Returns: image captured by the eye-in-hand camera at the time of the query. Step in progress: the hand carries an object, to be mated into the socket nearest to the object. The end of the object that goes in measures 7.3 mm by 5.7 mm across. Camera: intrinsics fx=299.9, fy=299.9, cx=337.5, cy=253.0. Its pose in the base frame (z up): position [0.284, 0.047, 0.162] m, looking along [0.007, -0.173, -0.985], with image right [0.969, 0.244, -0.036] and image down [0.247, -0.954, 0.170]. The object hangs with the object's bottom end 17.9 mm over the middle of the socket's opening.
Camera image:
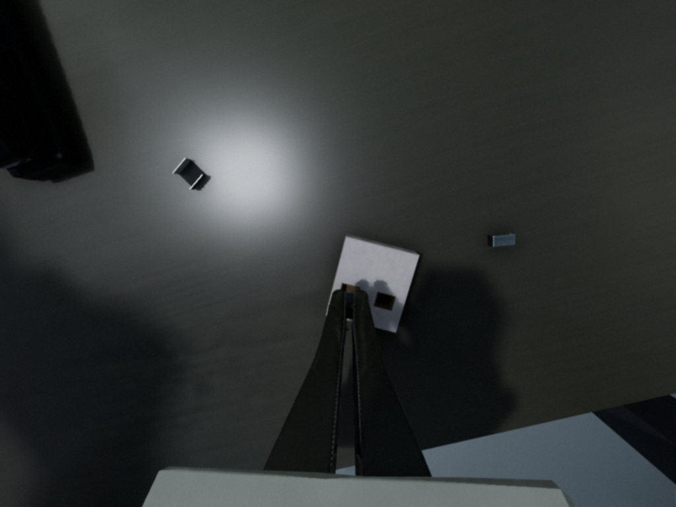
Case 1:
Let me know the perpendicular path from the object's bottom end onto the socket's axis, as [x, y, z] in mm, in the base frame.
[0.7, -3.2, 0.0]

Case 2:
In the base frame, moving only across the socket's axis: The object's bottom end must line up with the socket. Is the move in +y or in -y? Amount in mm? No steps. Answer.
-y, 3.2 mm

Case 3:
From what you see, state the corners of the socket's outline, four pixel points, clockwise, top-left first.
[342, 283], [359, 288], [355, 300], [339, 296]

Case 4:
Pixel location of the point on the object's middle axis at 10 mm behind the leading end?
[349, 310]

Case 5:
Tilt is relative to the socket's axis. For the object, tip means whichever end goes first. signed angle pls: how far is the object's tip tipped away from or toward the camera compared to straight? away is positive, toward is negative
-15°

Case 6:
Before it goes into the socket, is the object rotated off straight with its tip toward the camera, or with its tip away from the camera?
It's rotated with its tip toward the camera.

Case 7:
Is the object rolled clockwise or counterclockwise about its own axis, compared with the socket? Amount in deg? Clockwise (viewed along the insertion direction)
counterclockwise, 1°

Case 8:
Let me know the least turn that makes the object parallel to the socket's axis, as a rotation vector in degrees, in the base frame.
[-15, -3, 0]

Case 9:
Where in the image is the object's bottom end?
[349, 297]

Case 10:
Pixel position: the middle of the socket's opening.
[349, 292]

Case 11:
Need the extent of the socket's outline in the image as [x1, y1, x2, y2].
[339, 283, 359, 300]

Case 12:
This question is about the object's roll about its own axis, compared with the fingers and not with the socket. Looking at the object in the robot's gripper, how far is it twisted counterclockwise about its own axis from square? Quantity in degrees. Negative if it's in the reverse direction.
-12

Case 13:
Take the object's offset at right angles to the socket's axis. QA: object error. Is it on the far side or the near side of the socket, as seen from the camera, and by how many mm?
Near side, 3.3 mm

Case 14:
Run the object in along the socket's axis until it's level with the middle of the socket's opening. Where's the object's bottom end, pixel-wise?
[349, 286]
